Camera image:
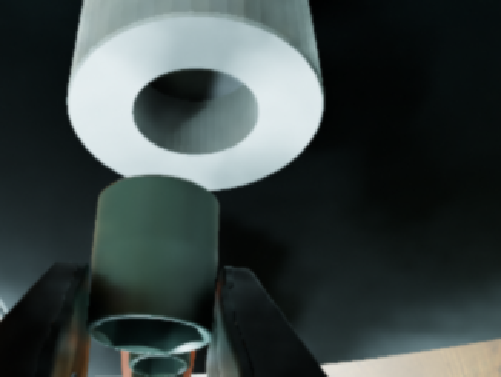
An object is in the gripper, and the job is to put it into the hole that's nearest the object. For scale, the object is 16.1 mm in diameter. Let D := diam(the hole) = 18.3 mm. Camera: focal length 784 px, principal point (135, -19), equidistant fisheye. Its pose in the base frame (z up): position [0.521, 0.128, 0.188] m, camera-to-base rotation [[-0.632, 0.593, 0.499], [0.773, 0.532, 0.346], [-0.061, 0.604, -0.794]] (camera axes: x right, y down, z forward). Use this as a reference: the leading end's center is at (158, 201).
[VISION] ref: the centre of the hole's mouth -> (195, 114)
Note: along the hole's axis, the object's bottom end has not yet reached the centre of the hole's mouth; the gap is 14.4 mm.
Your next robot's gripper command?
Swing the object's rear end 9° closer to the camera, pivoting on its leading end. Move the object 4.7 mm right and 2.1 mm closer to the camera. Then push it straight in.

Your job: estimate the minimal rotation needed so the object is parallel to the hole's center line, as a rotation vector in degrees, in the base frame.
[5, -8, 0]

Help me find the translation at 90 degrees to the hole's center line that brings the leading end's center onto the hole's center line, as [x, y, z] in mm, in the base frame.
[-4.7, 2.2, 0.0]

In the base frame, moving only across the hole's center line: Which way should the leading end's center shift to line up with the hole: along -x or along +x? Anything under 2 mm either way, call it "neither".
-x
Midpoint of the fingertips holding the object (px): (150, 310)
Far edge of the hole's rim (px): (193, 155)
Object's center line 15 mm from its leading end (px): (151, 306)
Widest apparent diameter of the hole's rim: 127 px
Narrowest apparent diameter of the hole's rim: 86 px
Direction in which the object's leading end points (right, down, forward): [0.08, -0.72, 0.69]
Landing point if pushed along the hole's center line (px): (162, 123)
